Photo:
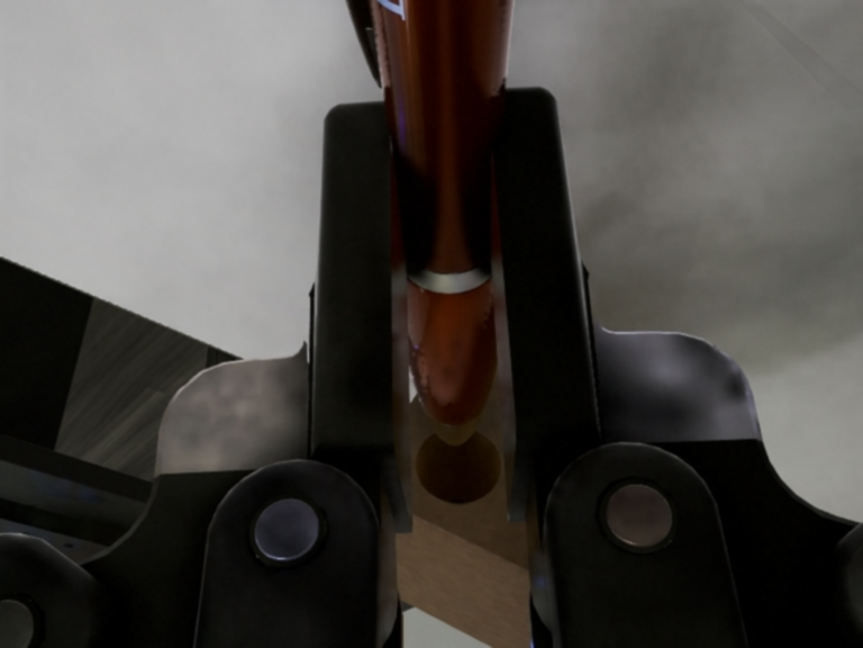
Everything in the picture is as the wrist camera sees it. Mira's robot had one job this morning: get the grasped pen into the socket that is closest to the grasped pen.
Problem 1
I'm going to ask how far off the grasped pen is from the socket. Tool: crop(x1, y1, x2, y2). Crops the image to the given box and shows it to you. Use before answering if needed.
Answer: crop(290, 120, 680, 510)
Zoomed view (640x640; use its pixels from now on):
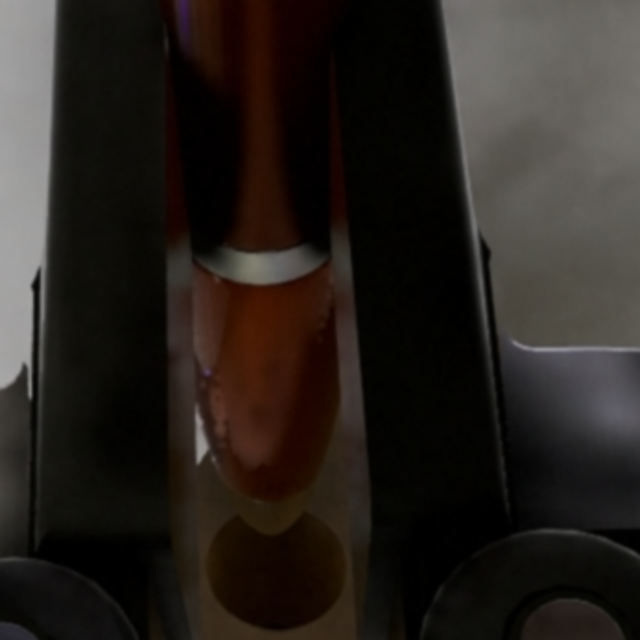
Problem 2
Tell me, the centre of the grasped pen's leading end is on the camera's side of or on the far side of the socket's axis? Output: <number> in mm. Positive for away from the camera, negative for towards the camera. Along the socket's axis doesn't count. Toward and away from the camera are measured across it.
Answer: 3.9
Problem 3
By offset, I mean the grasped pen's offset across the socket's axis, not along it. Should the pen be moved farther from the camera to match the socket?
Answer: No
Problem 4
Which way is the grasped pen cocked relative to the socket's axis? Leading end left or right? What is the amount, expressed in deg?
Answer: right, 1°
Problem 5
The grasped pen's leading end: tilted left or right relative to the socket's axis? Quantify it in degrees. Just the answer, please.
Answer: right, 1°
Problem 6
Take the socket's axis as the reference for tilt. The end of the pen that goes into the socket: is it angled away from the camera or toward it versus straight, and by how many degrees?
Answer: Away from the camera, 7°
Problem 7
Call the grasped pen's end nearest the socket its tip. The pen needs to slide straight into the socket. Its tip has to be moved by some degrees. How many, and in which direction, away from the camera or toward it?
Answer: 7 degrees, toward the camera.
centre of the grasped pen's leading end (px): [270, 518]
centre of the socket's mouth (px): [276, 565]
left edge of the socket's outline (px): [205, 564]
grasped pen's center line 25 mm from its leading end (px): [266, 402]
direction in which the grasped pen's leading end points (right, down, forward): [0.04, 0.51, 0.86]
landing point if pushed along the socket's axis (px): [270, 531]
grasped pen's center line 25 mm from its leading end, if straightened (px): [272, 373]
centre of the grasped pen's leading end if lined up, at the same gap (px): [276, 552]
